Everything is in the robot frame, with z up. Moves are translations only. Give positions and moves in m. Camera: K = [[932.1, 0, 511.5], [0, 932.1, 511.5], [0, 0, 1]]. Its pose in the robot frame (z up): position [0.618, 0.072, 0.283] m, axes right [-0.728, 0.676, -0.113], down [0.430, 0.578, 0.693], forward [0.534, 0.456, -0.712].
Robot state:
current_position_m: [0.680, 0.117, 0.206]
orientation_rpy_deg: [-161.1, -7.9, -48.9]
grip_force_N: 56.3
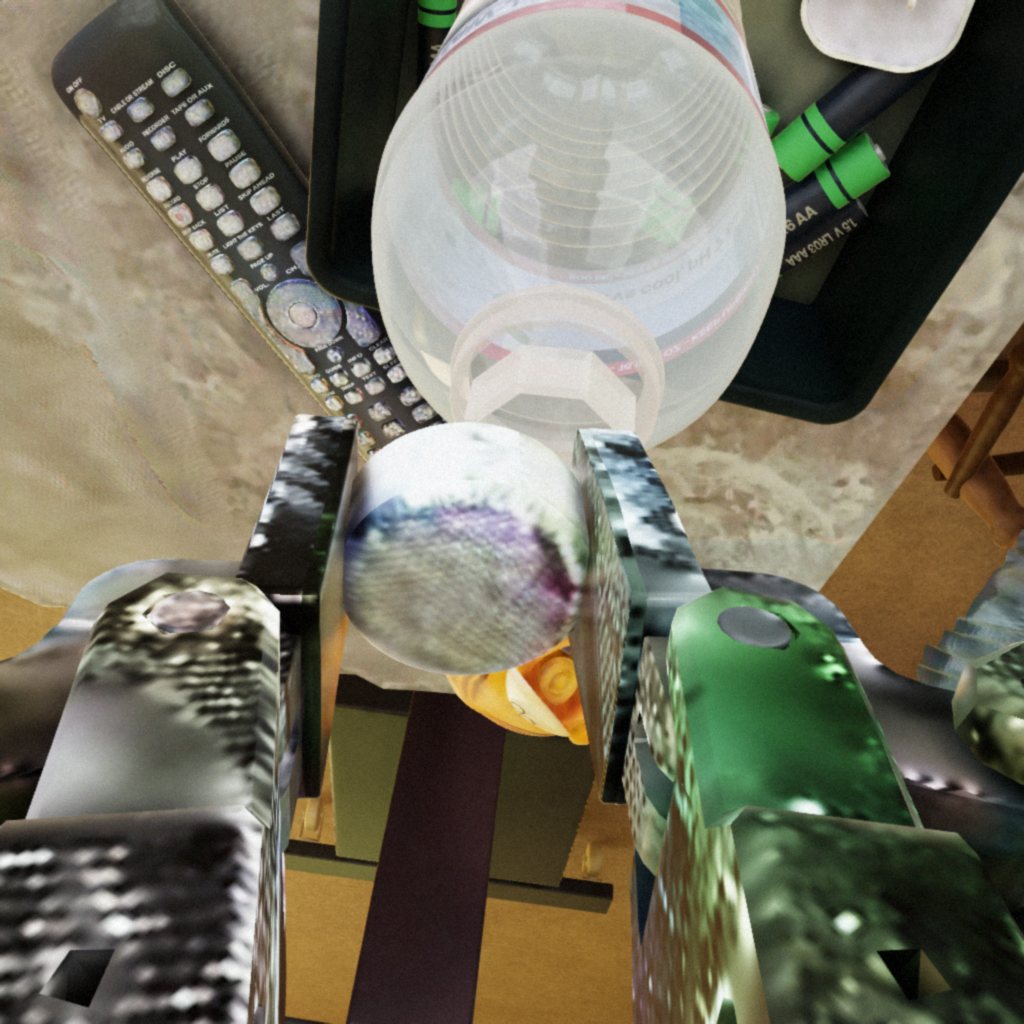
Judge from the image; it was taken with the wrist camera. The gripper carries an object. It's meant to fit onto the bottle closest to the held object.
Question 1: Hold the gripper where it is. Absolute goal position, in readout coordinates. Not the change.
[0.680, 0.117, 0.206]
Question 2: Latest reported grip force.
56.3 N
